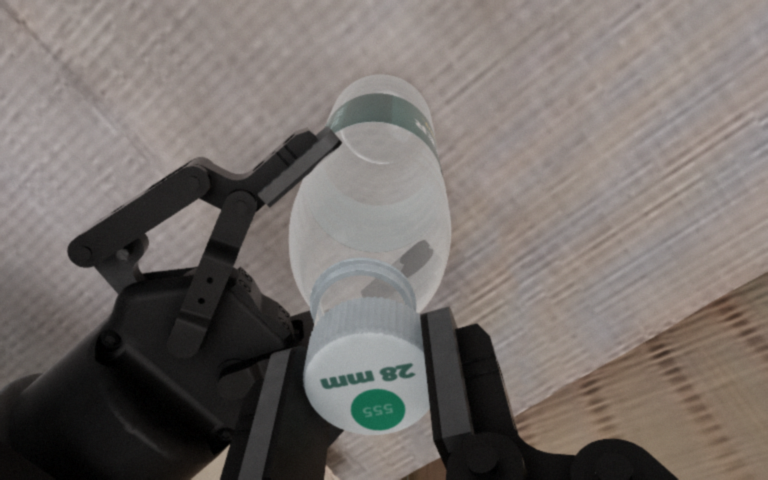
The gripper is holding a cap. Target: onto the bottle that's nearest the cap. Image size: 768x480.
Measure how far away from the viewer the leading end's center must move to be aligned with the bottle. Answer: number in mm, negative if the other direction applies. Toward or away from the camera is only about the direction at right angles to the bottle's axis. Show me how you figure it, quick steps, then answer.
Leading end at [372, 349], bottle at [359, 339]
Gap along the axis ≈ 15.4 mm
Pushed straight on, it lands at [375, 314]
Its miss has a component of 26.2 px toward the viewer
Scale that way ≈ 3.06 px/mm
Offset = 26.2 / 3.06 = 8.6 mm
Final answer: +8.6

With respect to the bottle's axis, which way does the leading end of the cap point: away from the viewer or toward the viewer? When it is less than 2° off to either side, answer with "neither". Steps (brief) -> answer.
Leading end at [372, 349]
10 mm back along its center line: [371, 377]
If it were straight, that would be at [370, 377]
The difference has a component of 0.1 px away from the viewer
At about 3.48 px/mm, that's 0.1 / 3.48 = 0.0 mm
Its tail end leans asin(0.0 / 10) = 0° that way
Final answer: neither
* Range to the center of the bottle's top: 15.6 cm
